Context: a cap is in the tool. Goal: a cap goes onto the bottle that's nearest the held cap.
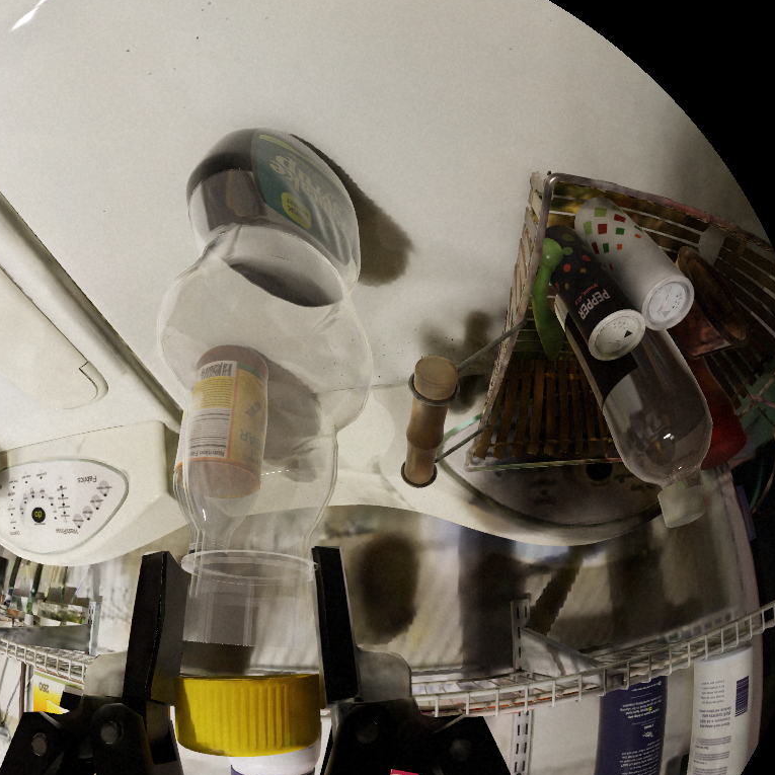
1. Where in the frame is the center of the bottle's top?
[246, 646]
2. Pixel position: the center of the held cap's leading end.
[246, 677]
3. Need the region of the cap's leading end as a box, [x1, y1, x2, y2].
[173, 673, 318, 679]
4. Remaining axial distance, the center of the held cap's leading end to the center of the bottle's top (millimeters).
7.7 mm
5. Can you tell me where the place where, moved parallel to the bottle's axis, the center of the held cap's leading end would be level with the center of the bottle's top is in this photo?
[248, 646]
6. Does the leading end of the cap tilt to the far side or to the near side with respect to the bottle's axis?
Far side
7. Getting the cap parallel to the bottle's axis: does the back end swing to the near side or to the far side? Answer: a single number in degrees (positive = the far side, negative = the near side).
+3
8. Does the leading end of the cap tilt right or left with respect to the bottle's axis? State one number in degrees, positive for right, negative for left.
-5
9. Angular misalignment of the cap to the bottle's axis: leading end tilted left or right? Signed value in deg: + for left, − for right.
+5
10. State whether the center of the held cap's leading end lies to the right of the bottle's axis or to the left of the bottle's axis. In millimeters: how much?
Right, 0.5 mm
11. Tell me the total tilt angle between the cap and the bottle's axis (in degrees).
6 degrees
